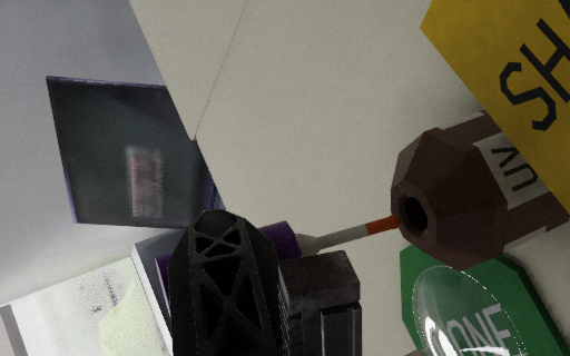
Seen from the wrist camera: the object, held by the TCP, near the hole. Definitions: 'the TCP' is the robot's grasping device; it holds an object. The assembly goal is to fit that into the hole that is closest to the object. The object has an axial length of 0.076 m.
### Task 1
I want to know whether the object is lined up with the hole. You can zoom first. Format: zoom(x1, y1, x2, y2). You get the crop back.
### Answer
zoom(320, 150, 460, 290)
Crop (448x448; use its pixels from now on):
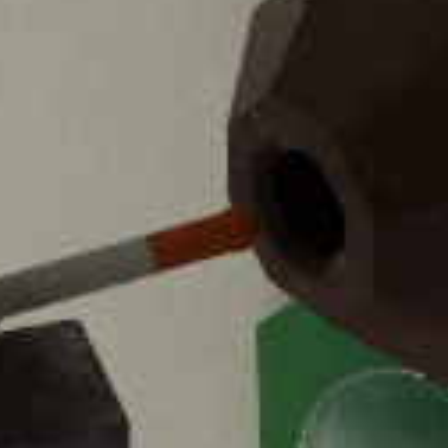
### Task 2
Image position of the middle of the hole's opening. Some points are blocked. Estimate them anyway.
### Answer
[297, 208]
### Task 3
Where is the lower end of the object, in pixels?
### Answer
[255, 224]
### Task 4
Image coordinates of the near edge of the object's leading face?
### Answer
[263, 220]
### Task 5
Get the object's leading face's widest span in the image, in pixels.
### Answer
43 px
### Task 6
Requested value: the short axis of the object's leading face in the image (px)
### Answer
17 px
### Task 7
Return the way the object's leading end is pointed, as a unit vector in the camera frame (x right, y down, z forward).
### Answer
[0.94, -0.24, 0.25]
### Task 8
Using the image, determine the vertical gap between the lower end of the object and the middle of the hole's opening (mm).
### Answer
2.8 mm
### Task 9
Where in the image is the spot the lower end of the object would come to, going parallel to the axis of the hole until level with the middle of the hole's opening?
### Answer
[277, 214]
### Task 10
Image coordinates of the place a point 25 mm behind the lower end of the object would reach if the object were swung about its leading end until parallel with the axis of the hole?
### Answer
[44, 313]
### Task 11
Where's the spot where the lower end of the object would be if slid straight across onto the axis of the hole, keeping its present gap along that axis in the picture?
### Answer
[274, 218]
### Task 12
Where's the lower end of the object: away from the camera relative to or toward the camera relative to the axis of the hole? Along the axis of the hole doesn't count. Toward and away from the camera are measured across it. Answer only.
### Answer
Away
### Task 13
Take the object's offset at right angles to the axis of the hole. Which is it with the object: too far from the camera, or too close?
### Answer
Too far from the camera, 3.8 mm.
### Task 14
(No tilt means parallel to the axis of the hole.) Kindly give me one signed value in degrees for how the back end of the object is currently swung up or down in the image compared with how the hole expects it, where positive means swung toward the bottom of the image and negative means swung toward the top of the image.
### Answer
-6°
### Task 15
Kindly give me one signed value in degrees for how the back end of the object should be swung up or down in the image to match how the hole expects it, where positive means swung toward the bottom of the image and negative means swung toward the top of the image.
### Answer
+6°
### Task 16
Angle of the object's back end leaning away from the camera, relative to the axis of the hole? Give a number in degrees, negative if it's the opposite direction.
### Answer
8
